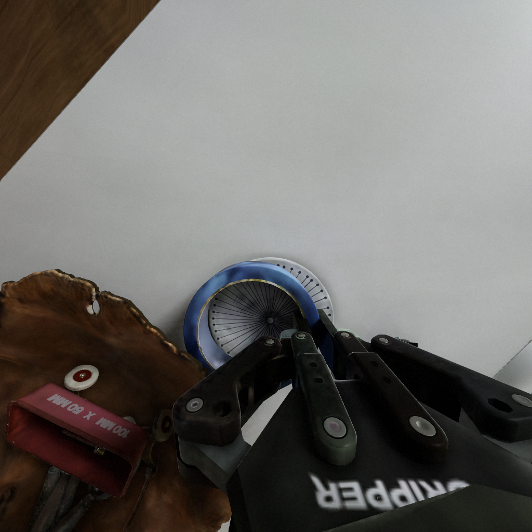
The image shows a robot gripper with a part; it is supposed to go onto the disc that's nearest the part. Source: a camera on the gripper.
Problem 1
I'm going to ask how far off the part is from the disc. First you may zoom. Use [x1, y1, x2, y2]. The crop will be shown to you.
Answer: [130, 170, 380, 420]
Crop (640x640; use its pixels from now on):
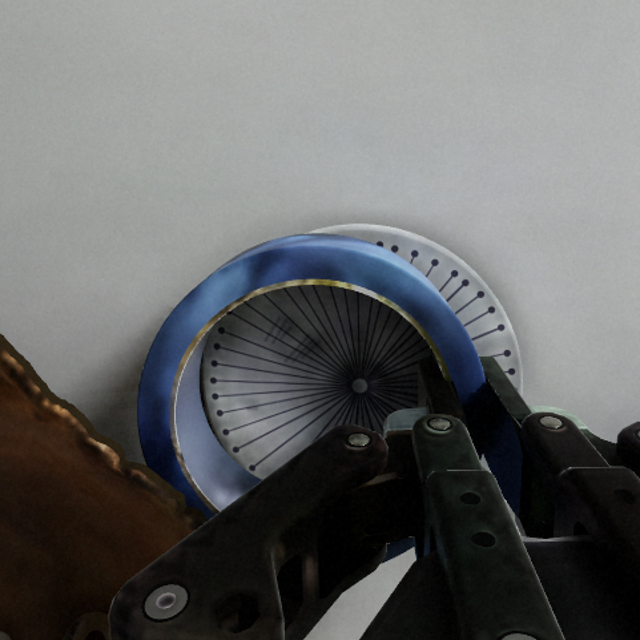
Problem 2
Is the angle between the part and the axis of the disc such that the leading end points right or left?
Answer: Left
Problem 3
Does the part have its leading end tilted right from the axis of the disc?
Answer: No
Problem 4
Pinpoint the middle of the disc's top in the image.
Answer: (359, 386)
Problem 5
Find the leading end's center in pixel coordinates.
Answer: (317, 383)
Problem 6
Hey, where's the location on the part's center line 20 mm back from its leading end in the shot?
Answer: (313, 413)
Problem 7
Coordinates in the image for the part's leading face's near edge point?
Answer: (349, 236)
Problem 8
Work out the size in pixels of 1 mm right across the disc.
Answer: 3.1
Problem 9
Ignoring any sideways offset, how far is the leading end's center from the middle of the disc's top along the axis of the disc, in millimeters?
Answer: 4.7 mm
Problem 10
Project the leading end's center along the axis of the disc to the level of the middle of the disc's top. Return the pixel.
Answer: (319, 377)
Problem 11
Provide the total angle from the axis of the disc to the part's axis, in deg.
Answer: 5°
